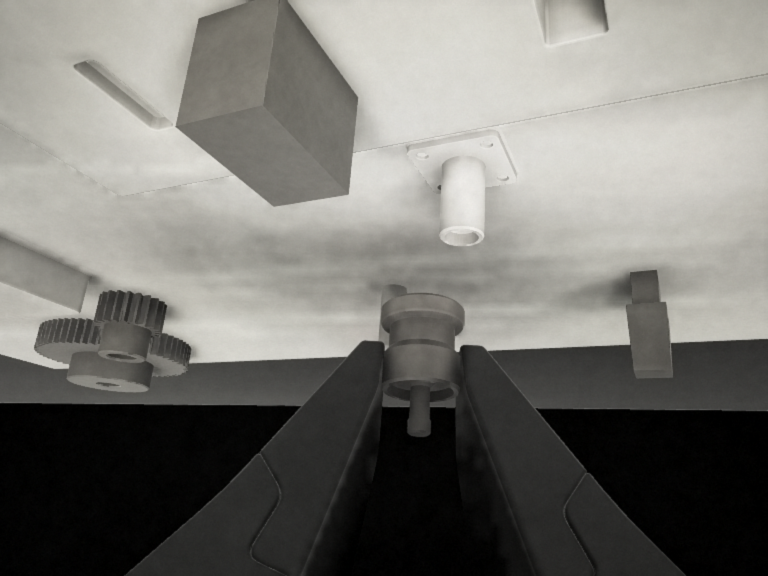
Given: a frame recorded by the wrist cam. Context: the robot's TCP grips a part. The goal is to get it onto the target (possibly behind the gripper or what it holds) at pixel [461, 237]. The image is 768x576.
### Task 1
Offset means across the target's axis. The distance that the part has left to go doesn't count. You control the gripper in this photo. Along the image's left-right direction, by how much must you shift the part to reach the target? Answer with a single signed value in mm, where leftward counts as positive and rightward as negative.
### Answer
-6.5 mm

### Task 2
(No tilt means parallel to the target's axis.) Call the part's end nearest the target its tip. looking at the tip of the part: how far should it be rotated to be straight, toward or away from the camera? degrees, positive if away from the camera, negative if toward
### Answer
-6°

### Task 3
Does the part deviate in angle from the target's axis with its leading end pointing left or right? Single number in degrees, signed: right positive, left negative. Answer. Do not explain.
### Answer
-1
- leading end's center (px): [422, 309]
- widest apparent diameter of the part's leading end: 83 px
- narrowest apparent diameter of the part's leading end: 34 px
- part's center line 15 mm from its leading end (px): [420, 391]
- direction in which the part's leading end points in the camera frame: [0.06, -0.90, 0.44]
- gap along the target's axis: 0.0144 m
